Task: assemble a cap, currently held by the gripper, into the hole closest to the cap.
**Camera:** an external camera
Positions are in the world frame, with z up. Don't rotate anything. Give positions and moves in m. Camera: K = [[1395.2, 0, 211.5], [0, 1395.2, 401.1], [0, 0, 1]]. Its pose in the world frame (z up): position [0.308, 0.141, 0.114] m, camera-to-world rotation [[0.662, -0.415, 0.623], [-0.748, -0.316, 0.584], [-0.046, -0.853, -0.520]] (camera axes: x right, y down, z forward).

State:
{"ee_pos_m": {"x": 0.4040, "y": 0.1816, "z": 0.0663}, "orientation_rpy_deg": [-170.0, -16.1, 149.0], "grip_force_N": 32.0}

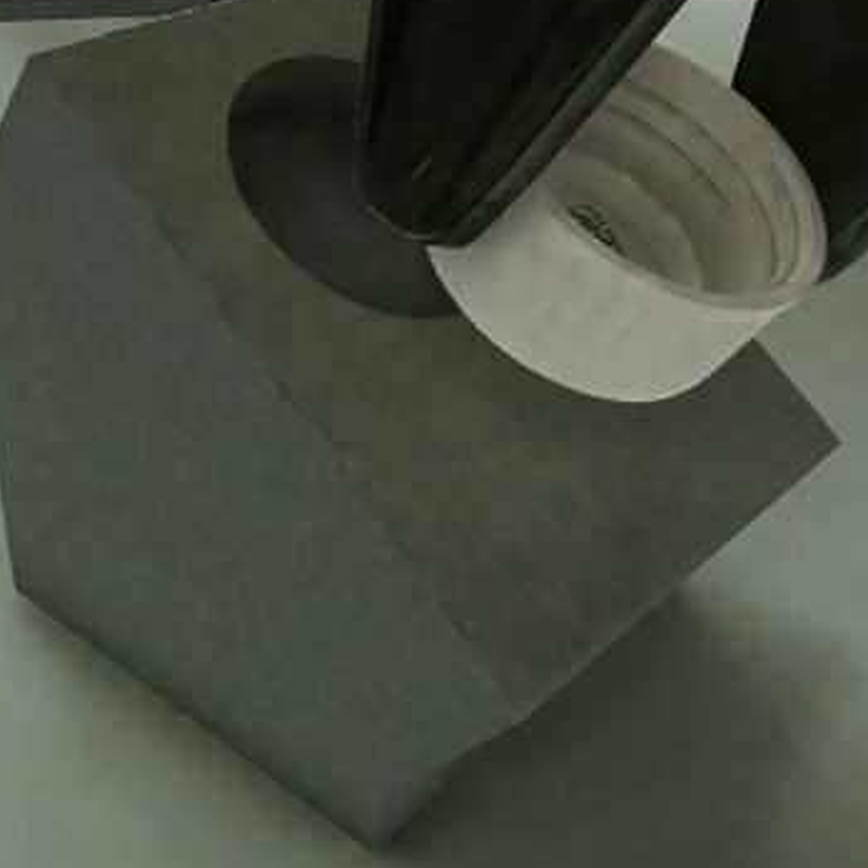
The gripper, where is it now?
{"x": 0.4040, "y": 0.1816, "z": 0.0663}
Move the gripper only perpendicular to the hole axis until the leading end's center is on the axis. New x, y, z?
{"x": 0.4147, "y": 0.1984, "z": 0.0790}
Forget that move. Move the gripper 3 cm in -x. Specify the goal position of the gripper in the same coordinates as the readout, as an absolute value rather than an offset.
{"x": 0.3740, "y": 0.1816, "z": 0.0663}
